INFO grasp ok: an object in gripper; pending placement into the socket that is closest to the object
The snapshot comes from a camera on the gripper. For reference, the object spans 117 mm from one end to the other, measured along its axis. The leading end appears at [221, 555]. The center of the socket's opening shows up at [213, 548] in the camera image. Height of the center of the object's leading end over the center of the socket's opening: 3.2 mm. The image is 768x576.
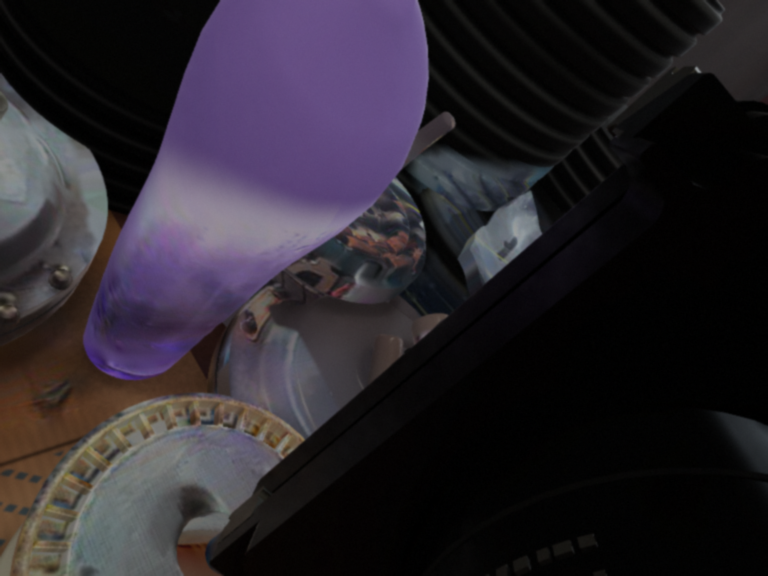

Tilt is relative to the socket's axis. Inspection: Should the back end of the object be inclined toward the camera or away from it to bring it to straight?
The back end should be inclined 12.3° toward the camera.

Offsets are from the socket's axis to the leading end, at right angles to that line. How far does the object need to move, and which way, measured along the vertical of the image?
4 mm toward the top

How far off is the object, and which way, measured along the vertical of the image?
4 mm toward the bottom
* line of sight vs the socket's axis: 24.3°
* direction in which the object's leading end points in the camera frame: [-0.67, 0.61, 0.43]
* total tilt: 12.9°
